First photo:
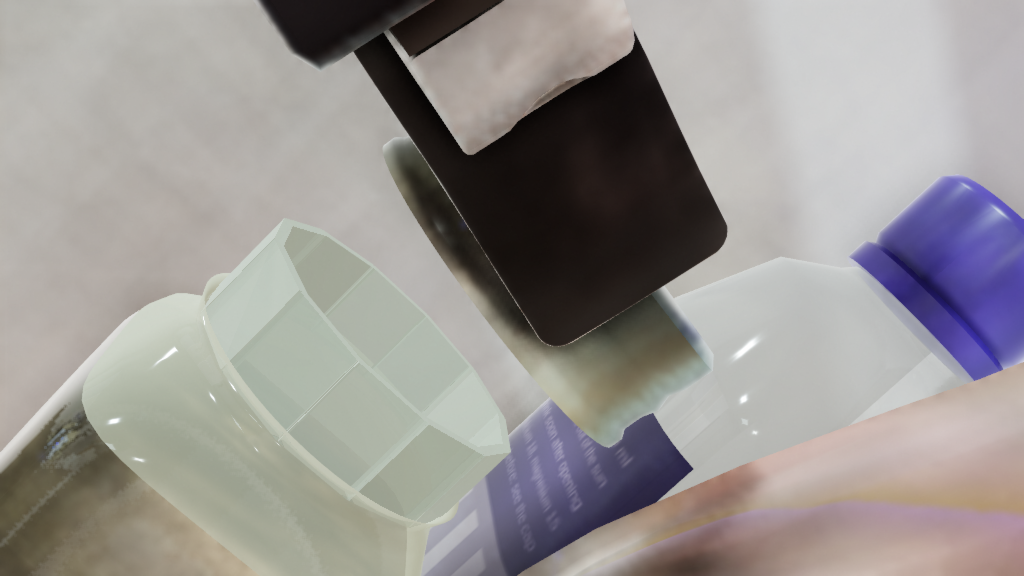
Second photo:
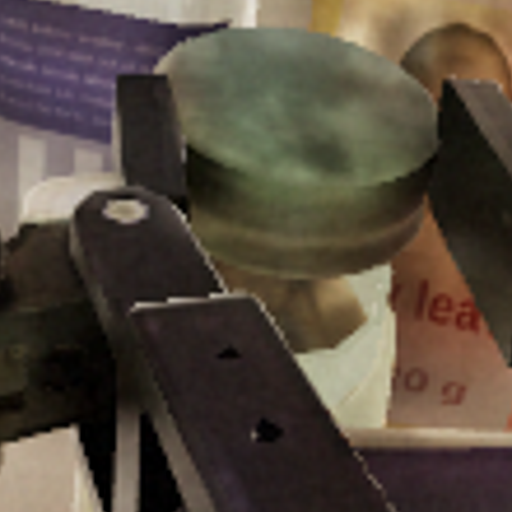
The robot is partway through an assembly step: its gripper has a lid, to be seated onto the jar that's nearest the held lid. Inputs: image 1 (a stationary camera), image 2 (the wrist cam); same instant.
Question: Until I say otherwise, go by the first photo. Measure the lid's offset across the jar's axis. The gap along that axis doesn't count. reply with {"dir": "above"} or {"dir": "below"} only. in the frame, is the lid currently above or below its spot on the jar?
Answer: {"dir": "below"}

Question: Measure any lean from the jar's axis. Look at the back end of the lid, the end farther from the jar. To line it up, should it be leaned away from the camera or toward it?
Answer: Toward it

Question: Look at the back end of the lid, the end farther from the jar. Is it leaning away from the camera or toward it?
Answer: Away

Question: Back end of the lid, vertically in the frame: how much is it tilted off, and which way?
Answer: 7°, down

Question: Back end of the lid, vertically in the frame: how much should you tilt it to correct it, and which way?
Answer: 7°, up

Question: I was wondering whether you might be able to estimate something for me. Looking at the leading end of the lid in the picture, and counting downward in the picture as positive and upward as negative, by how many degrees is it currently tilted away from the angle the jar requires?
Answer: -7°

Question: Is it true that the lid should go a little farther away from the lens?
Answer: No

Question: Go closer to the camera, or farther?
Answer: Closer.

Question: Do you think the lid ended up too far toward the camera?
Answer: No
